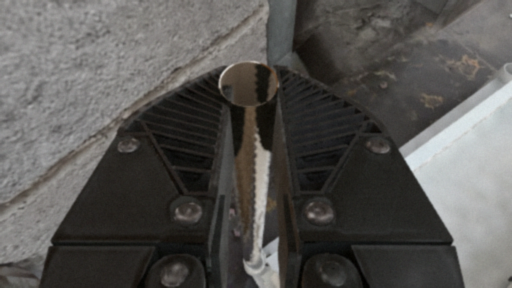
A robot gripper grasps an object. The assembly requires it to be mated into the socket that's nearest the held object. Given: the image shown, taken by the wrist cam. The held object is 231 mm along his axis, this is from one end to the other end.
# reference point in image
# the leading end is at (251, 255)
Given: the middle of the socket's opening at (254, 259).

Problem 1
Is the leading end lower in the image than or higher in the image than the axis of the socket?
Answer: Higher
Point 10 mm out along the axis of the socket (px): (254, 257)
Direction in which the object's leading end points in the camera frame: [-0.01, 0.49, 0.87]
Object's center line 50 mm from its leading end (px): (251, 242)
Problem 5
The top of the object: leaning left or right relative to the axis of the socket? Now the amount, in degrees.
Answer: Left, 0.4°
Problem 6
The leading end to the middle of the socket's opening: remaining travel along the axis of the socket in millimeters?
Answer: Can't tell exactly from nearly end-on: about 0 to 8 mm. A look from the side would settle it.
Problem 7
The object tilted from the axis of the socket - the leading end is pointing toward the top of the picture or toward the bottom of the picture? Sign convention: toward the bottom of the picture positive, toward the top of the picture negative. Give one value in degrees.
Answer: 3.3
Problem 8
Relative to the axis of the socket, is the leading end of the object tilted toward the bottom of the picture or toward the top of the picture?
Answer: Down
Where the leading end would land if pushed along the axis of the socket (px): (251, 256)
